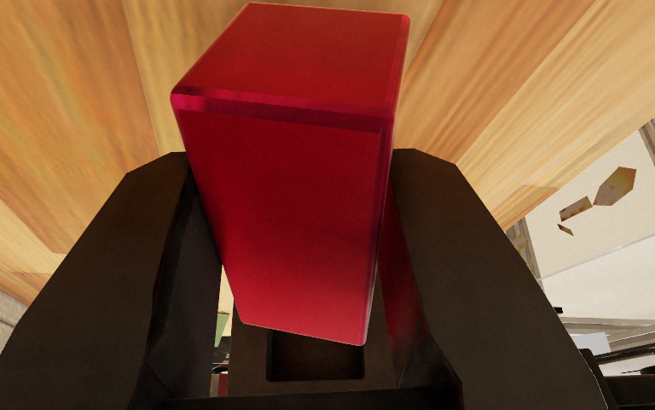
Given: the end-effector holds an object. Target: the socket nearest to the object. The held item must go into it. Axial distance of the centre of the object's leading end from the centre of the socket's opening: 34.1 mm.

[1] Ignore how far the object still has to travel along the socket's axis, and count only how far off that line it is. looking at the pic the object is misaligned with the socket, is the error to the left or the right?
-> to the right

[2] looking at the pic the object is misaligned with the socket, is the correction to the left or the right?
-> to the left

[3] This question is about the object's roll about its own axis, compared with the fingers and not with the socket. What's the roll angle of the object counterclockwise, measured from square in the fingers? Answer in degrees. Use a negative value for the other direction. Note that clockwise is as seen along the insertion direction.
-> -15

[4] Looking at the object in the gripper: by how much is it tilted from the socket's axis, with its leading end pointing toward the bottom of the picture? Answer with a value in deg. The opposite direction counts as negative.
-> 15

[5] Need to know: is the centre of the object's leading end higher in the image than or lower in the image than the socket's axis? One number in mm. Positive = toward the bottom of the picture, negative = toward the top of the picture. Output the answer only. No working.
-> -4.0

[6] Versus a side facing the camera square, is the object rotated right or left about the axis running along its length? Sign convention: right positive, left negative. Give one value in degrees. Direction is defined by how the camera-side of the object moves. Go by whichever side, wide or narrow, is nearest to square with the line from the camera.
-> -15

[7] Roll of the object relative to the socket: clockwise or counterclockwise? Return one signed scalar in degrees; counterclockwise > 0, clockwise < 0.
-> -13

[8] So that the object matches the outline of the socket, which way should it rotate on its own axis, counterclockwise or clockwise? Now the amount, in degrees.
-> counterclockwise, 13°
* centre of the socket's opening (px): (314, 325)
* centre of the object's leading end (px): (316, 279)
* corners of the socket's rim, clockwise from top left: (269, 277), (359, 274), (365, 379), (265, 382)
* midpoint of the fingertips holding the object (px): (297, 193)
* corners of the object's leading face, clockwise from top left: (278, 224), (381, 240), (364, 350), (239, 325)
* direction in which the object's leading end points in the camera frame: [0.01, 0.68, 0.73]
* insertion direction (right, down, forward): [0.02, 0.47, 0.88]
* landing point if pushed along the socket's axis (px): (320, 312)
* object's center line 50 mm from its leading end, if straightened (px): (302, 171)
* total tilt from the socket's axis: 15°
